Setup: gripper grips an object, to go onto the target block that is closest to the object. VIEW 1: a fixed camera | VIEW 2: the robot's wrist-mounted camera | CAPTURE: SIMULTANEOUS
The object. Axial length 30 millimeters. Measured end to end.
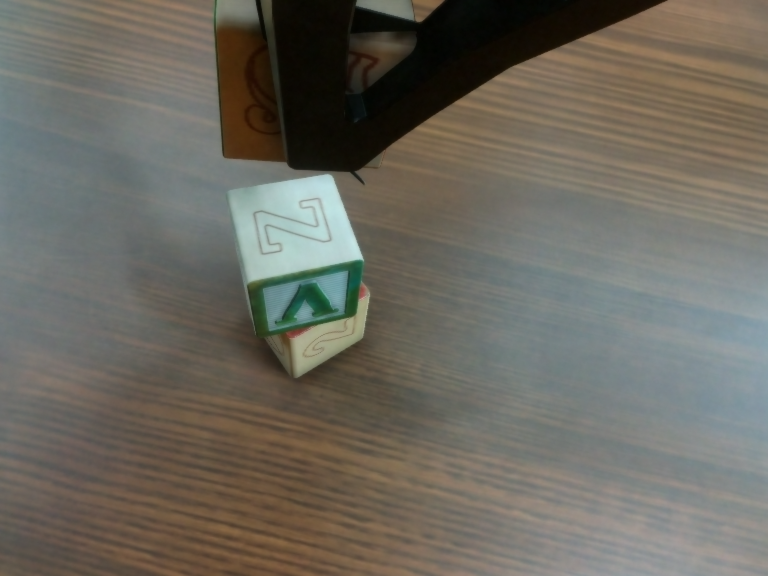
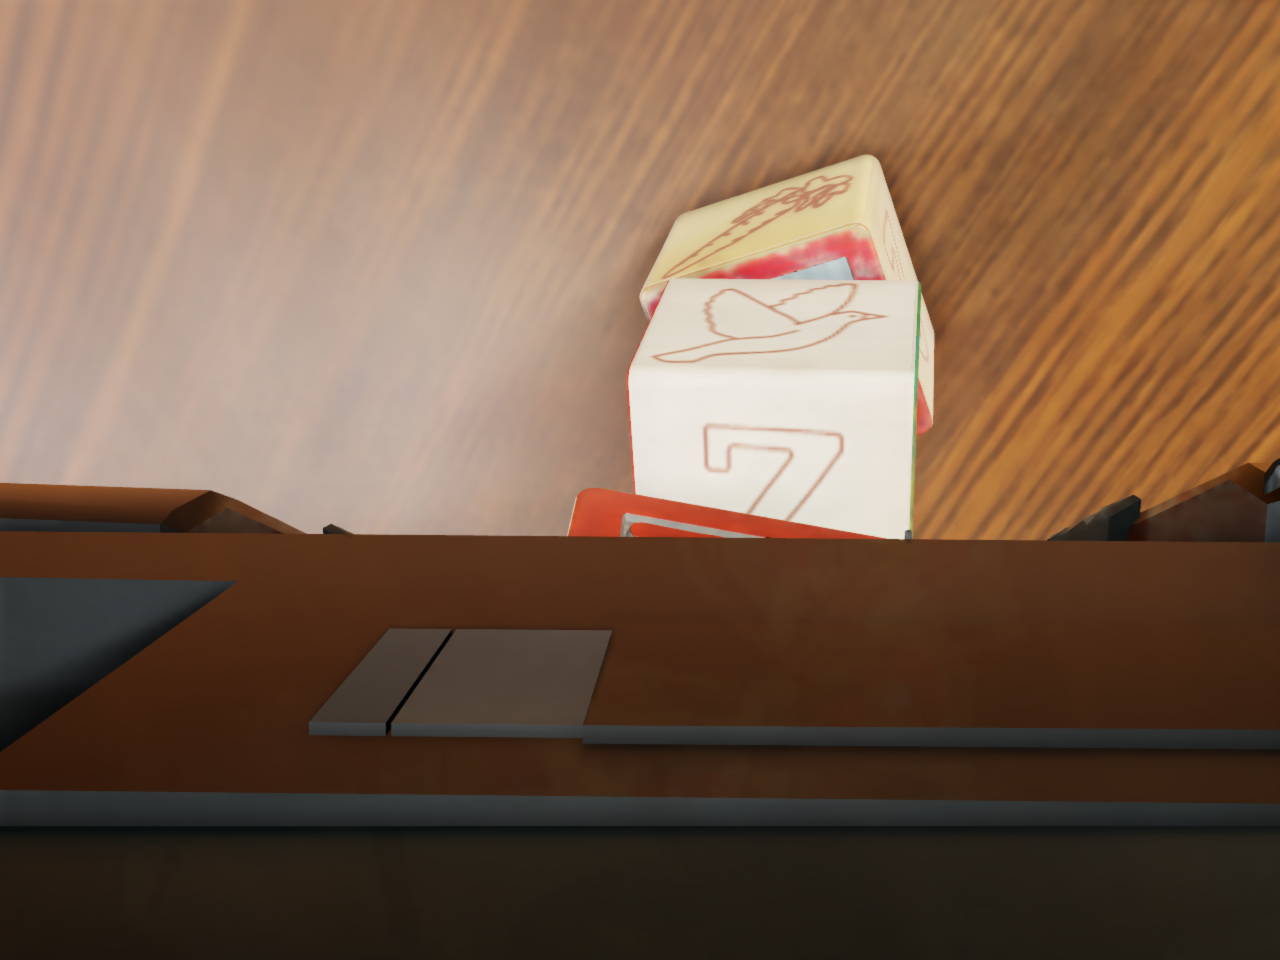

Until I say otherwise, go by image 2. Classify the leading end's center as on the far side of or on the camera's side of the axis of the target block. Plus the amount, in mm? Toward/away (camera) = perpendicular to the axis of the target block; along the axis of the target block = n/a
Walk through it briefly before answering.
Image 2: leading end at (725,666), target block at (770,499)
Image 1: leading end at (301,109), target block at (292,223)
Let g be the gap along the axis, d the offset away from image 2's camera, and s the offset to the right in image 2
s ≈ -0.9 mm
In image 2 it looks 15.0 mm out along the axis: 0.49 g + 0.87 d = 15.0
In image 1 it looks 23.2 mm out along the axis: 0.63 g + 0.01 d - 0.77 s = 23.2
Solving: g = 35.8 mm, d = -2.9 mm
Answer: 2.9 mm to the camera's side
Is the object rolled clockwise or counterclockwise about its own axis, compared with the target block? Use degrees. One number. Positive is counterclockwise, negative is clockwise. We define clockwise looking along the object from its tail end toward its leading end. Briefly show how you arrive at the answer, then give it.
Across its leading end, its midline runs from (554,636) to (895,696)
Matched to the target block, that would run from (552,668) to (900,664)
So it's rolled about 12° clockwise
Answer: -12
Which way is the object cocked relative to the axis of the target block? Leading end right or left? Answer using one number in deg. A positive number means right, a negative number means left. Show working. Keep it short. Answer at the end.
Leading end at (725,666)
10 mm back along its center line: (724,731)
If it were straight, that would be at (709,738)
The difference has a component of 13.4 px right
At about 12.41 px/mm, that's 13.4 / 12.41 = 1.1 mm
Its tail end leans asin(1.1 / 10) = 6° that way, so its leading end points left
Answer: -6
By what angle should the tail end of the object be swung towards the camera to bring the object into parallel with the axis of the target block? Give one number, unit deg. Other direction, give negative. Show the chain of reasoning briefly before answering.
Leading end at (725,666)
10 mm back along its center line: (724,731)
If it were straight, that would be at (709,738)
The difference has a component of 9.1 px towards the camera
At about 9.77 px/mm, that's 9.1 / 9.77 = 0.9 mm
Its tail end leans asin(0.9 / 10) = 5° that way, so its leading end points away from the camera
Answer: -5
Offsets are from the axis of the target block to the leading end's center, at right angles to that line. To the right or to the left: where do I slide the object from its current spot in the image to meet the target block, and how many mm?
To the right, 0.9 mm
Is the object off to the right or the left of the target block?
It's off to the left.
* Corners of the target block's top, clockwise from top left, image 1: (224,189), (332,172), (364,259), (246,283)
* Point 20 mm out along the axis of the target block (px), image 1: (290,167)
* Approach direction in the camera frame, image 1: [-0.11, 0.54, 0.84]
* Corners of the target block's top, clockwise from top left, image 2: (622,372), (919,378), (910,620), (638,606)
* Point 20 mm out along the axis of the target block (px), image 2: (749,598)
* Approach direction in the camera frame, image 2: [0.18, -0.47, 0.86]
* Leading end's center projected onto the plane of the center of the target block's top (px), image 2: (767,475)
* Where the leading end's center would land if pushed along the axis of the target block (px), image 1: (304,220)
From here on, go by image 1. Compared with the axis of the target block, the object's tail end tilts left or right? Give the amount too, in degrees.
5° right
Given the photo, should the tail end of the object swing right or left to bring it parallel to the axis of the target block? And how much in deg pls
5° left
